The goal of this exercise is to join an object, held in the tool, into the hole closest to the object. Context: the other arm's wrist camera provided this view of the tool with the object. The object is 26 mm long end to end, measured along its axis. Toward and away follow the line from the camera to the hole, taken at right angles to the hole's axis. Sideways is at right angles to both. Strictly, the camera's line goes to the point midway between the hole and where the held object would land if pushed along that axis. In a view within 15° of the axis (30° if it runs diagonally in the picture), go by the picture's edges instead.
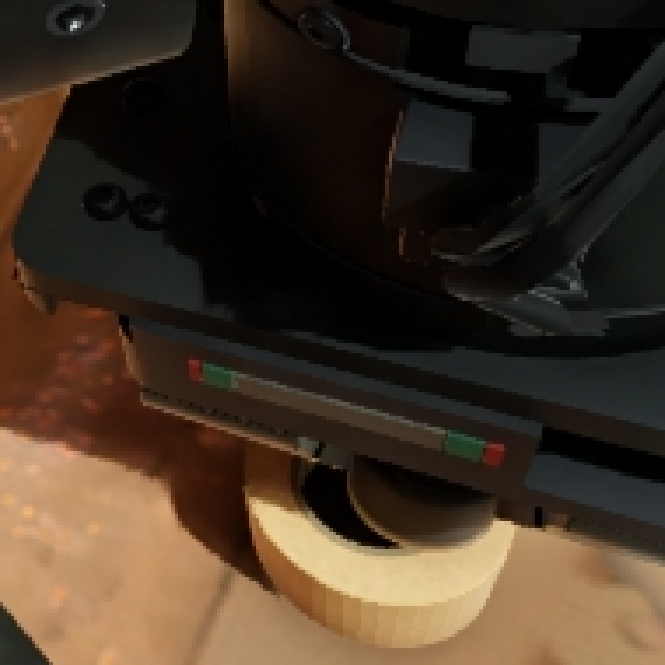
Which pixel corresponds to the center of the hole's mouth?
x=371, y=485

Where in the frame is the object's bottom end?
x=419, y=494

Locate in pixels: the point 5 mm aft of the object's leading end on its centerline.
x=421, y=483

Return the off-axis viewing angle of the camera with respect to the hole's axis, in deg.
17°

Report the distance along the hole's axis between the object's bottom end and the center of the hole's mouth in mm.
2.7 mm

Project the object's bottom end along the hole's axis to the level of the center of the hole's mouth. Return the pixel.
x=418, y=498

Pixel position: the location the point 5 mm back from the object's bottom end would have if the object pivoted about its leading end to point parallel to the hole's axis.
x=420, y=486
